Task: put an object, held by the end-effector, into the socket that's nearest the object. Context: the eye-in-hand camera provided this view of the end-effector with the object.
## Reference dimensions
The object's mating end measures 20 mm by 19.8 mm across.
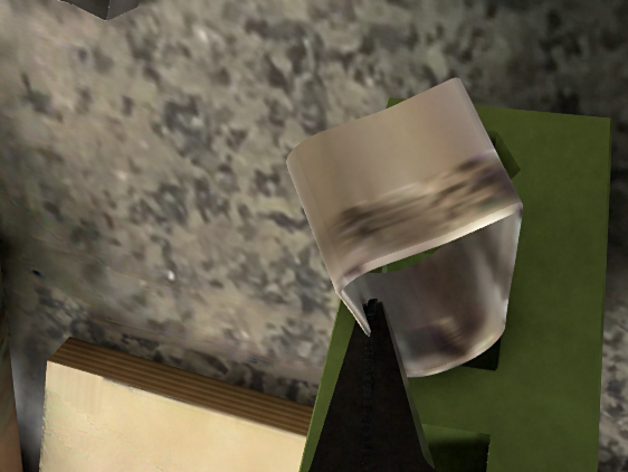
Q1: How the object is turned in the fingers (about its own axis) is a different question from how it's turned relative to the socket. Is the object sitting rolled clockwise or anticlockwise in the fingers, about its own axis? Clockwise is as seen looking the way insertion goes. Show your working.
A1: Across its leading end, its midline runs from [406, 326] to [457, 306]
Square in the fingers, that would run from [404, 319] to [459, 313]
So it's rolled about 17° anticlockwise
So: Anticlockwise
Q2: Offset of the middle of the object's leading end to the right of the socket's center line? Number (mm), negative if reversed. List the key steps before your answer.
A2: Leading end at [431, 316], socket at [439, 306]
Gap along the axis ≈ 7.1 mm
Pushed straight in, it lands at [431, 338]
Its miss has a component of 7.1 px to the left
Scale that way ≈ 5.58 px/mm
Offset = 7.1 / 5.58 = 1.3 mm
So: -1.3
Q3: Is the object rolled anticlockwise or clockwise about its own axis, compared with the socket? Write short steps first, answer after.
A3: Across its leading end, its midline runs from [406, 326] to [457, 306]
Matched to the socket, that would run from [404, 313] to [459, 319]
So it's rolled about 30° anticlockwise
So: Anticlockwise
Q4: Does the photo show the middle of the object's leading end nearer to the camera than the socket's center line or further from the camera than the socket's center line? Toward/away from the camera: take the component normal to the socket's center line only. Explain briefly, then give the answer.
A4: Leading end at [431, 316], socket at [439, 306]
Gap along the axis ≈ 7.1 mm
Pushed straight in, it lands at [431, 338]
Its miss has a component of 31.9 px nearer to the camera
Scale that way ≈ 4.67 px/mm
Offset = 31.9 / 4.67 = 6.8 mm
So: Nearer
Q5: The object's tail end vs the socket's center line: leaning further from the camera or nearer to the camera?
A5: Nearer
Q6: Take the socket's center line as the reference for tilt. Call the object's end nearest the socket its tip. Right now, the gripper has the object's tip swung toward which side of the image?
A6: Right
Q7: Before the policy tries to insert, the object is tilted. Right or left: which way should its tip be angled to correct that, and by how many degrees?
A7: Left, 5 degrees
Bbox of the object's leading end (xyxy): [386, 257, 479, 378]
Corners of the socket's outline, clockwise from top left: [386, 248], [510, 264], [498, 371], [364, 352]
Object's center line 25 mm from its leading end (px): [418, 266]
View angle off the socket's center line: 34 degrees
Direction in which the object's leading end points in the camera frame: [0.19, 0.38, 0.91]
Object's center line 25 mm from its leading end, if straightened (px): [434, 227]
